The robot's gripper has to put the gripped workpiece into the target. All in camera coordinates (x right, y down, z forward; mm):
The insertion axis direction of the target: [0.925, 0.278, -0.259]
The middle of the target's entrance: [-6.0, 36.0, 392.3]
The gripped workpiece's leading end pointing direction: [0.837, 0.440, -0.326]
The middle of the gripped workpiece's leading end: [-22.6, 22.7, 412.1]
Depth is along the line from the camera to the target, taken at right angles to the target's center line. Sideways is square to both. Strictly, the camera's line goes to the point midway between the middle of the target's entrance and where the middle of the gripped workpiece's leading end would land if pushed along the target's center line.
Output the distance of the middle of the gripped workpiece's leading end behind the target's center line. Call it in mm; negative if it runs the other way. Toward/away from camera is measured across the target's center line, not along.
+13

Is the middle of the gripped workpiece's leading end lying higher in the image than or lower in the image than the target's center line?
higher

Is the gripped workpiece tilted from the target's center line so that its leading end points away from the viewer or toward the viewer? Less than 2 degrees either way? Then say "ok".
toward

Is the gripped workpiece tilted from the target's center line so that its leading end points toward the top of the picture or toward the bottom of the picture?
down
